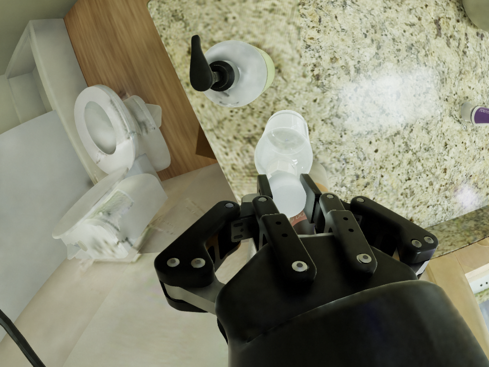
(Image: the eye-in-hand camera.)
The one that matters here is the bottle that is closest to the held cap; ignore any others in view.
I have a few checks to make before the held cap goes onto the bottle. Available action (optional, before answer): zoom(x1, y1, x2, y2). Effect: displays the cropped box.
zoom(220, 130, 320, 230)
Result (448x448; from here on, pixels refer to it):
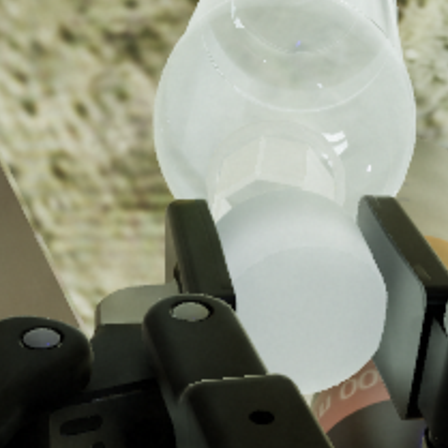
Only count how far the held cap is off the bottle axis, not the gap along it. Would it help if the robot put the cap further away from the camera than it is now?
Yes
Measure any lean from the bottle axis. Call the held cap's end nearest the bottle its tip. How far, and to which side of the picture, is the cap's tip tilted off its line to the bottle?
14° to the left
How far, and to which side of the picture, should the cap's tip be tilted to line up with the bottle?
14° to the right
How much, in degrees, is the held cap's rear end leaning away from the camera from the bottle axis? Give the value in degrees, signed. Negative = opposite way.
-2
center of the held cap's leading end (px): (281, 265)
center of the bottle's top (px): (269, 229)
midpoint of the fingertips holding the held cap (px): (278, 249)
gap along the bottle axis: 16.8 mm
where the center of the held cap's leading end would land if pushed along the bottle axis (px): (287, 218)
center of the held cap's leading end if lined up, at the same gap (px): (262, 276)
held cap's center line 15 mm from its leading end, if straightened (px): (275, 315)
